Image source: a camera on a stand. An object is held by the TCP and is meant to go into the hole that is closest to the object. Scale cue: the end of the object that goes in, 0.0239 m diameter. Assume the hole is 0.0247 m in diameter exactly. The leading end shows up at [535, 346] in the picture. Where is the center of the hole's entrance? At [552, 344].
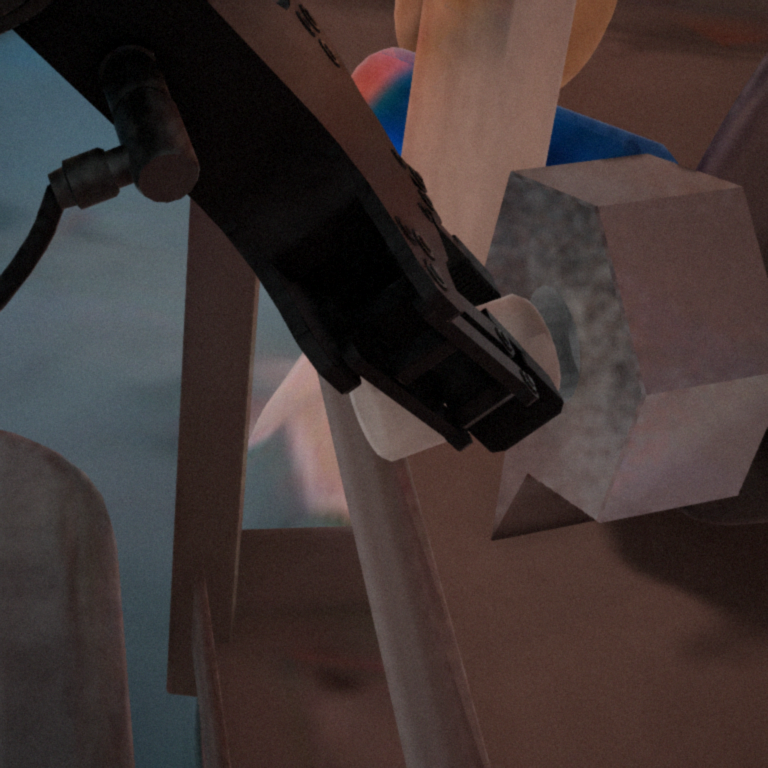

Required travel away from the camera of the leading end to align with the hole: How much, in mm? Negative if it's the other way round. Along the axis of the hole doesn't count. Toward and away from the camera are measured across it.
+1
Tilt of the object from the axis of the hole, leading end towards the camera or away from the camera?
Towards
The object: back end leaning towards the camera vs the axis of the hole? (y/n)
No
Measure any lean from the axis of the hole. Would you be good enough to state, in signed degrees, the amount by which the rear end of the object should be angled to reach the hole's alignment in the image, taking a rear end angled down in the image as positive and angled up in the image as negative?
-10°
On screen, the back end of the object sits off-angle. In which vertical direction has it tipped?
Down
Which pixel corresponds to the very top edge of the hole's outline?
[542, 285]
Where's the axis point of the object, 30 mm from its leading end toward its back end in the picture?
[404, 393]
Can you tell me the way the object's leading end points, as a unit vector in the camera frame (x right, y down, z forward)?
[0.91, -0.32, 0.27]
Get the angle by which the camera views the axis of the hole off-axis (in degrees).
64°
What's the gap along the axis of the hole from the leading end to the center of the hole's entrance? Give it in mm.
4 mm
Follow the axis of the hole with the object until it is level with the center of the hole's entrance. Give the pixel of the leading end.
[553, 344]
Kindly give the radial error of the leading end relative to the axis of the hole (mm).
1 mm
